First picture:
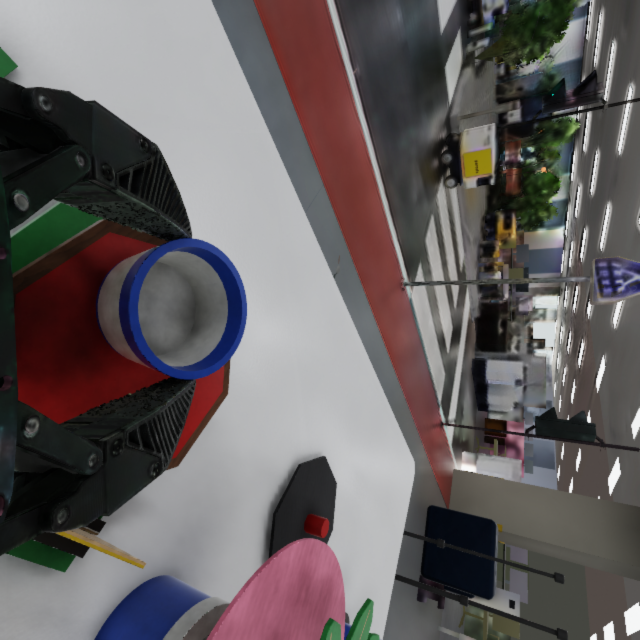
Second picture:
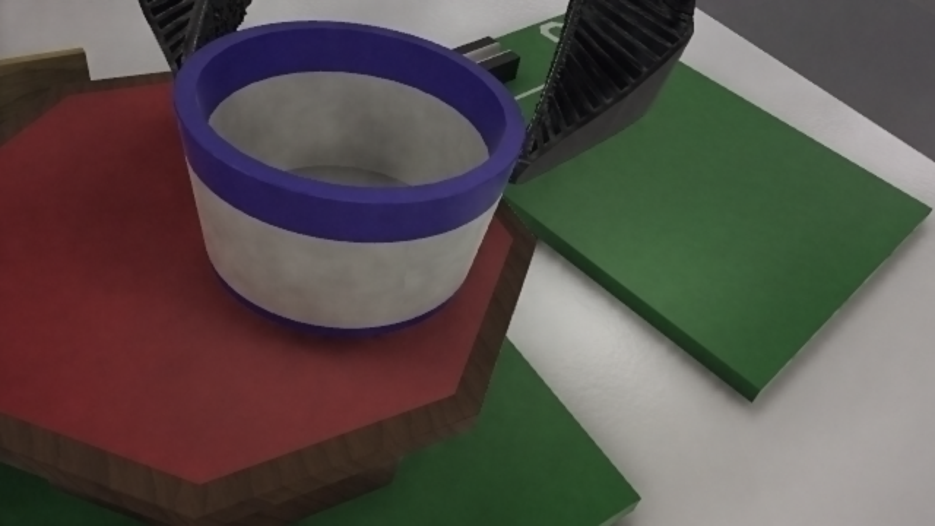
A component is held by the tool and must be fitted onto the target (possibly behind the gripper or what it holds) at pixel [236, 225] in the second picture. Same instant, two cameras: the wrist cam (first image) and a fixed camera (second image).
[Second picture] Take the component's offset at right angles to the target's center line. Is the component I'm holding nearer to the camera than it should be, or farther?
It's nearer than it should be.
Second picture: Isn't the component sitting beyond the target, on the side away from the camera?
No
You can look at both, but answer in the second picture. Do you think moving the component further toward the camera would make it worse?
Yes
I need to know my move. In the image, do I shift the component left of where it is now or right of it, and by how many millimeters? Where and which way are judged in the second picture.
Left of it, 24 mm
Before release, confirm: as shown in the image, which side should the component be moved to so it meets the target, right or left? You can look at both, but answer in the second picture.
Left
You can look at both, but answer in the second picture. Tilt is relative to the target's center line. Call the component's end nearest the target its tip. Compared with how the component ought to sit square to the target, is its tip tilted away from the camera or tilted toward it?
Toward it
